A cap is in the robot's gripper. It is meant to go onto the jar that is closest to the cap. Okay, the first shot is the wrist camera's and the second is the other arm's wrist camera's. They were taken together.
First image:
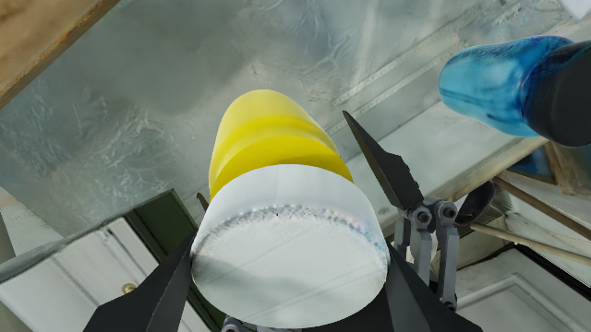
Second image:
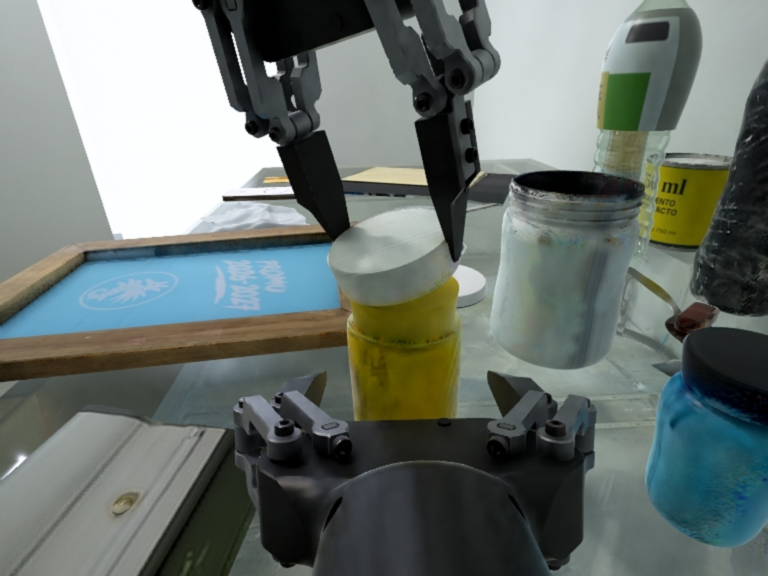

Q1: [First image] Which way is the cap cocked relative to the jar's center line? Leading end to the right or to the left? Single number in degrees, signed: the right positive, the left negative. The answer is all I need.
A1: 13
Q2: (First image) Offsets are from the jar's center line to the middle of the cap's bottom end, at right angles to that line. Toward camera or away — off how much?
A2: 4 mm away from the camera.
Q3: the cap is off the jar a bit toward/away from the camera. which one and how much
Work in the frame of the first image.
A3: away, 4 mm
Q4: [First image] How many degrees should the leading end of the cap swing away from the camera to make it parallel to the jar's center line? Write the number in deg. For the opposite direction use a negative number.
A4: 12
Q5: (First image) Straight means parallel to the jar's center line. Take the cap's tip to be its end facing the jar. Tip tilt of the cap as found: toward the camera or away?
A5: As found, the tip is tilted 12° toward the camera.
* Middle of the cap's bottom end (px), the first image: (290, 234)
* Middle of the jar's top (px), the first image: (285, 207)
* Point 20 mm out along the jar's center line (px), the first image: (294, 237)
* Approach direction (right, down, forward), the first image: [-0.17, -0.34, 0.93]
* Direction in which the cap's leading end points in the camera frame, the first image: [0.00, -0.57, 0.82]
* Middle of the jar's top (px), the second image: (403, 285)
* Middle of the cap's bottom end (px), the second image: (399, 267)
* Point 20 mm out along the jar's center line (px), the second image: (403, 246)
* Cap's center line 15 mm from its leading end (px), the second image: (390, 239)
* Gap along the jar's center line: 11 mm
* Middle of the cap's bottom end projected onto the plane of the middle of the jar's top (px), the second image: (399, 288)
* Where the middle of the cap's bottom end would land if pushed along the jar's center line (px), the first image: (285, 217)
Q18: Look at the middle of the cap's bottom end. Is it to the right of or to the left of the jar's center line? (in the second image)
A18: Left
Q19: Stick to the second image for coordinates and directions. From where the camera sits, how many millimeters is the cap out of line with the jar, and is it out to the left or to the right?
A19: 2 mm, to the left
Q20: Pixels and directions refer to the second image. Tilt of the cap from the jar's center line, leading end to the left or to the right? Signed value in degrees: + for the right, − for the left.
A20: 15
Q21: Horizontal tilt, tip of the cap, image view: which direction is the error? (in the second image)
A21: Right
